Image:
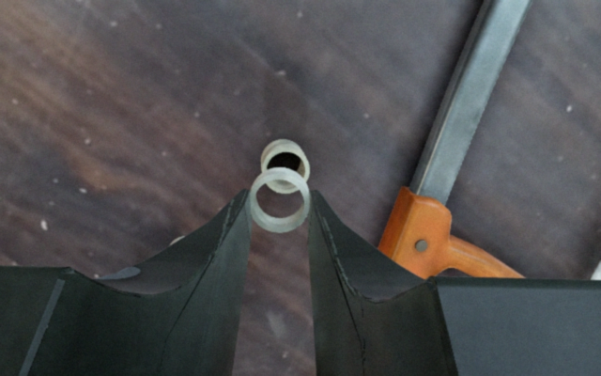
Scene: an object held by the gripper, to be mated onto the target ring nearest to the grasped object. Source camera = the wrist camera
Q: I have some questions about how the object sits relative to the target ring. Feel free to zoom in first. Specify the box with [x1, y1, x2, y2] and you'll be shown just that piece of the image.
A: [210, 120, 340, 250]
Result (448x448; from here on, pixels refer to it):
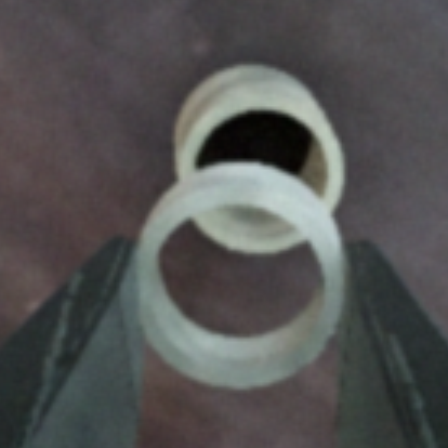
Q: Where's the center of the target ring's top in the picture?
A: (261, 174)
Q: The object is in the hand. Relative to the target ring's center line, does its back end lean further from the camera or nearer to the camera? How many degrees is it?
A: 3° nearer
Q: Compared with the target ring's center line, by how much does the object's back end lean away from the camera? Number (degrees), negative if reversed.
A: -3
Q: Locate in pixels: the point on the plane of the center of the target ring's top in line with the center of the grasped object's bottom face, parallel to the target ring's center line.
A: (227, 171)
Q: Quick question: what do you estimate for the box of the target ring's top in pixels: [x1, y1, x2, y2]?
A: [178, 93, 343, 253]
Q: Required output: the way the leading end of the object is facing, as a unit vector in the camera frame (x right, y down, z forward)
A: [-0.01, -0.28, 0.96]
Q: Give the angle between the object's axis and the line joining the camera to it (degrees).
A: 17
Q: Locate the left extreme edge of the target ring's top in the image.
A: (178, 190)
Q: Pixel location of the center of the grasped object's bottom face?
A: (240, 260)
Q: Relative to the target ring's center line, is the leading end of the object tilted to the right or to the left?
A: Right
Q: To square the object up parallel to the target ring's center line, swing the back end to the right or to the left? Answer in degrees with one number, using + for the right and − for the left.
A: 4
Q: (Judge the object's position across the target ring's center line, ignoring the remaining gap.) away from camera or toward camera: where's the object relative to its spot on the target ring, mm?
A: toward camera, 1.3 mm
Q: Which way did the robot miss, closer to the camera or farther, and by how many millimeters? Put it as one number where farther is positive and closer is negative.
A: -1.3 mm
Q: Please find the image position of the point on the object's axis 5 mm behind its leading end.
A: (238, 275)
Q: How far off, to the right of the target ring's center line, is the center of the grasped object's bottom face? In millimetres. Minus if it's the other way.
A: -4.1
